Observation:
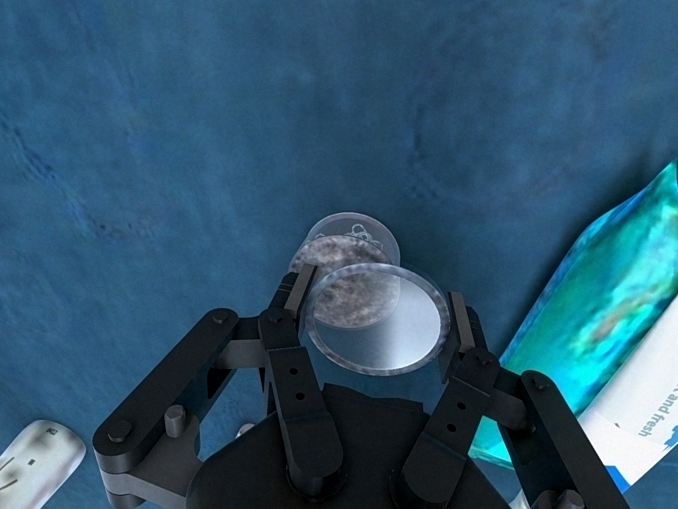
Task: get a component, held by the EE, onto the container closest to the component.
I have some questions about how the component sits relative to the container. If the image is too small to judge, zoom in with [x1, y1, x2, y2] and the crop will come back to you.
[240, 110, 600, 470]
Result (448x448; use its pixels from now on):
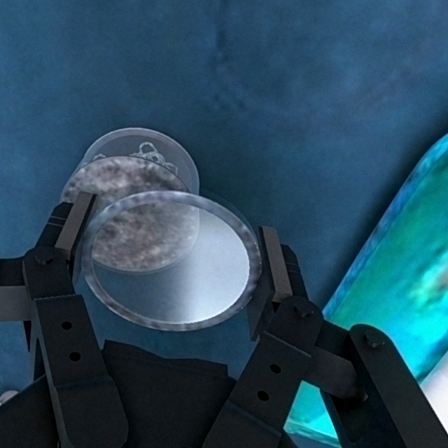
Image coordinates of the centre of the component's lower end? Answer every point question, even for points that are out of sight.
(169, 256)
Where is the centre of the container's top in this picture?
(128, 217)
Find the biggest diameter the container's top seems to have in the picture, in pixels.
142 px
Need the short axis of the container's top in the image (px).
115 px
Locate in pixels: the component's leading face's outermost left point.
(84, 237)
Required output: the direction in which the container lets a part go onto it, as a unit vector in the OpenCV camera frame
[0.17, -0.50, 0.85]
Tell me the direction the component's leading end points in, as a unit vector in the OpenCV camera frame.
[0.15, -0.51, 0.84]
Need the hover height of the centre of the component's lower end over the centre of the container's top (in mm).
30 mm
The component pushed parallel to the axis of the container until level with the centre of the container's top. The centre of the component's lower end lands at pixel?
(176, 208)
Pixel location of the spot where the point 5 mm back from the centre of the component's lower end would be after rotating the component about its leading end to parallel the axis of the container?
(168, 265)
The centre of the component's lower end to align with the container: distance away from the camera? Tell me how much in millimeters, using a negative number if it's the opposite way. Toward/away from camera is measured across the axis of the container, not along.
10
